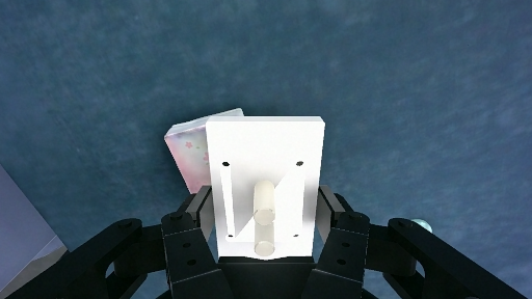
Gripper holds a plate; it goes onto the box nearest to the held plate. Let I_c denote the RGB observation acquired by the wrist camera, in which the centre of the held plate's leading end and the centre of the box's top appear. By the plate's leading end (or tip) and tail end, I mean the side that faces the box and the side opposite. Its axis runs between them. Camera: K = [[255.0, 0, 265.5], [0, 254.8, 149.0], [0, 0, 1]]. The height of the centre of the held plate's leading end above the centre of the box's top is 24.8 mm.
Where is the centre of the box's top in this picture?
[220, 175]

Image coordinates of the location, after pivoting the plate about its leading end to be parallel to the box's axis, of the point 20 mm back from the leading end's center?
[265, 215]

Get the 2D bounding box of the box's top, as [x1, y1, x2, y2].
[162, 115, 270, 223]

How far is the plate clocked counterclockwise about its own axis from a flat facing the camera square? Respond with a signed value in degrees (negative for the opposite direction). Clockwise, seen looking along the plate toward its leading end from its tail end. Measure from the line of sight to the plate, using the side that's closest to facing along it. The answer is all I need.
0

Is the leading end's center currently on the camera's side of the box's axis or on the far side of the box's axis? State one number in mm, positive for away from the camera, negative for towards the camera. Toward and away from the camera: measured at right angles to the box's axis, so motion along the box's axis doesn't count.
-4.9

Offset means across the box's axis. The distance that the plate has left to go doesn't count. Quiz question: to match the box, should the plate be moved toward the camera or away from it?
Away from it

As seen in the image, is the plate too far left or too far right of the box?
Too far right

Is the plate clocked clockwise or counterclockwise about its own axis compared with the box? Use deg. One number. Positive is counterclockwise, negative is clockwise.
-16

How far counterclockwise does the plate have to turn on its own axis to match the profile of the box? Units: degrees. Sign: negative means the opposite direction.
+16

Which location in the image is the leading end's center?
[265, 194]

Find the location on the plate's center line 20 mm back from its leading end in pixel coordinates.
[265, 215]
